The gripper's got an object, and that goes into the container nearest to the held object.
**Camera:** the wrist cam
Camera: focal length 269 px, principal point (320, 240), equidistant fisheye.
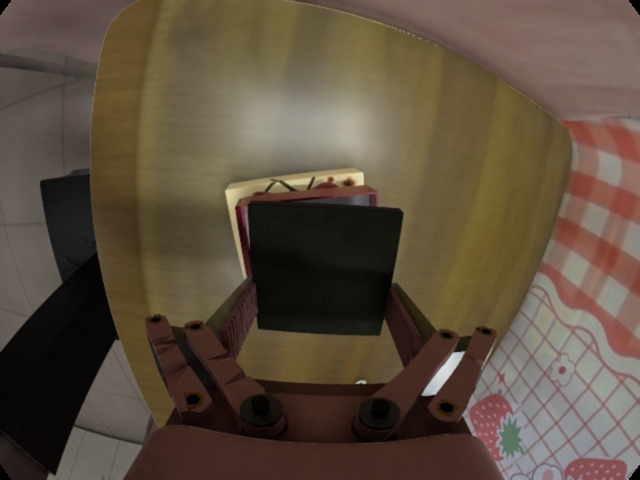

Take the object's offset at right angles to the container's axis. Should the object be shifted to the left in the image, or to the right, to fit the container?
It should be shifted to the left.

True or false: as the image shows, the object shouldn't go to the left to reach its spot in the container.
False

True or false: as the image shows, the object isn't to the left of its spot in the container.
True

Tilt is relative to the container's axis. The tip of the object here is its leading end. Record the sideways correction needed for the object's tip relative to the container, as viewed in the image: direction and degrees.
Left, 11.9°

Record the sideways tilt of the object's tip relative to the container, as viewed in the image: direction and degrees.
Right, 11.9°

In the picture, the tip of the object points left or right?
right

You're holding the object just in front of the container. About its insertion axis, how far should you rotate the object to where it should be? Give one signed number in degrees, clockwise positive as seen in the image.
-5.5°

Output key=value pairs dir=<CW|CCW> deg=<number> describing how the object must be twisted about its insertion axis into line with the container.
dir=CCW deg=5.5

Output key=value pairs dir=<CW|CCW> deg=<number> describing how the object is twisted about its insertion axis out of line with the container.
dir=CW deg=5.5

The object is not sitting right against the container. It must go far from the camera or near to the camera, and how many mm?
Far from the camera, by 3.1 mm.
